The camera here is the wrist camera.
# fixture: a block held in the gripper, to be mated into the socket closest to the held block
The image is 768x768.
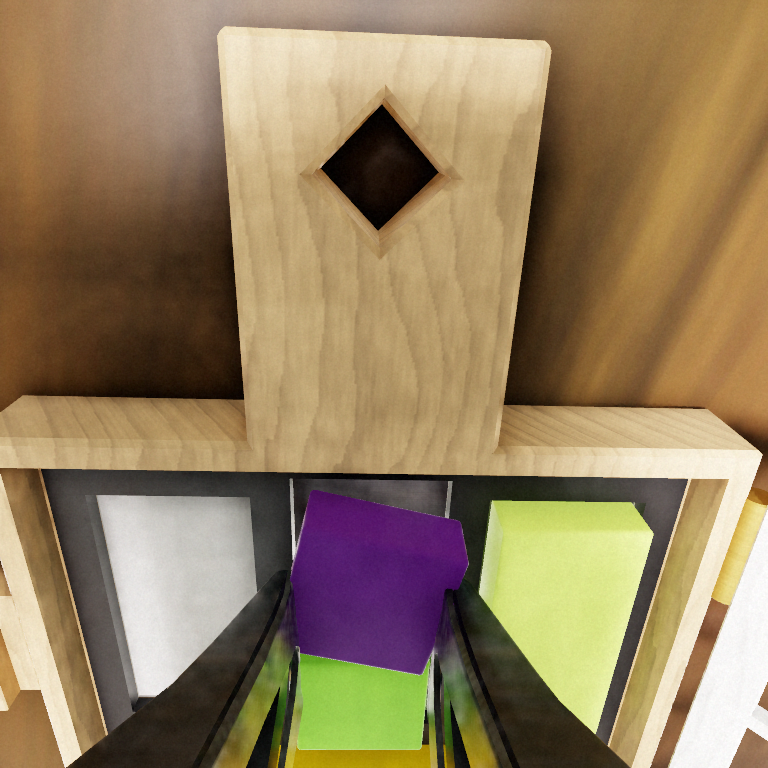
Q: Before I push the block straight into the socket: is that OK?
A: Not yet. Turn the block 13° counterclockwise, as seen from its back end. Then guide it straight in.

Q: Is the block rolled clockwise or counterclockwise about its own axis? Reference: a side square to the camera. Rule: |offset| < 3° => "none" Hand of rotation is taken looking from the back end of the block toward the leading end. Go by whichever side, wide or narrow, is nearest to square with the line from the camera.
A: Clockwise

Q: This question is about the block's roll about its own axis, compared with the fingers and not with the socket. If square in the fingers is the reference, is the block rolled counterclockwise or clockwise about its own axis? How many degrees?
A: Clockwise, 12°

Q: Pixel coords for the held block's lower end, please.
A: [368, 561]

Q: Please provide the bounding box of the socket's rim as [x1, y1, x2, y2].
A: [288, 478, 453, 603]

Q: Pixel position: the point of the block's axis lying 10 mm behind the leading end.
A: [367, 603]

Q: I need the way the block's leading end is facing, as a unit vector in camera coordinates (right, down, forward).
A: [0.00, -0.42, 0.91]

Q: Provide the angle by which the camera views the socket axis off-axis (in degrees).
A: 40°

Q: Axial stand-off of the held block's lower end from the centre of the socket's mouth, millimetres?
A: 4.8 mm

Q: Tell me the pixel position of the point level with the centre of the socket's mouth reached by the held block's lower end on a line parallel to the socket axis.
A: [368, 544]
